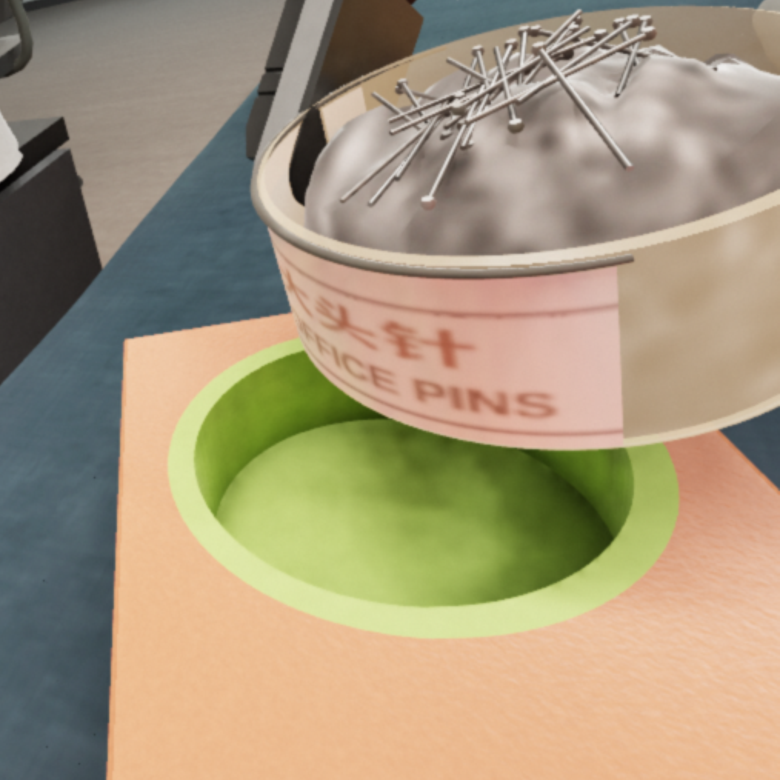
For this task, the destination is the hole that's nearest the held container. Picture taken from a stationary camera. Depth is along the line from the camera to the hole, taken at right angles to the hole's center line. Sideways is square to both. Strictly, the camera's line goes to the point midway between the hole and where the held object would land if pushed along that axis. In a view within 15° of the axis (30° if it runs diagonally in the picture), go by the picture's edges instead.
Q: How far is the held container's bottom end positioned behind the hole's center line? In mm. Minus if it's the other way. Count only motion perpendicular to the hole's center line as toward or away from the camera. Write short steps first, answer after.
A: Lower end at (530, 287), hole at (386, 445)
Gap along the axis ≈ 30.3 mm
Pushed straight in, it lands at (528, 461)
Its miss has a component of 6.1 px toward the viewer
Scale that way ≈ 4.39 px/mm
Offset = 6.1 / 4.39 = 1.4 mm
Answer: -1.4

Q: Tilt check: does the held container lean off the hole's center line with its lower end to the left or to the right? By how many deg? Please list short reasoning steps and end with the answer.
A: Lower end at (530, 287)
30 mm back along its center line: (508, 76)
If it were straight, that would be at (532, 63)
The difference has a component of 26.9 px to the left
At about 10.81 px/mm, that's 26.9 / 10.81 = 2.5 mm
Its top leans asin(2.5 / 30) = 5° that way, so its lower end points to the right
Answer: Right, 5 degrees

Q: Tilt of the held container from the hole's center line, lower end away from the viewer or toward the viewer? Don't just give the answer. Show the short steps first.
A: If it were straight, the held container would be seen about 59° from end-on
It's seen about 53° from end-on
Its top leans 59 - 53 = 6° toward the viewer, so its lower end points away from the viewer
Answer: Away

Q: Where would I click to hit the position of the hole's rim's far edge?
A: (392, 337)

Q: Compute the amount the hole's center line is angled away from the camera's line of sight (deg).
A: 48 degrees
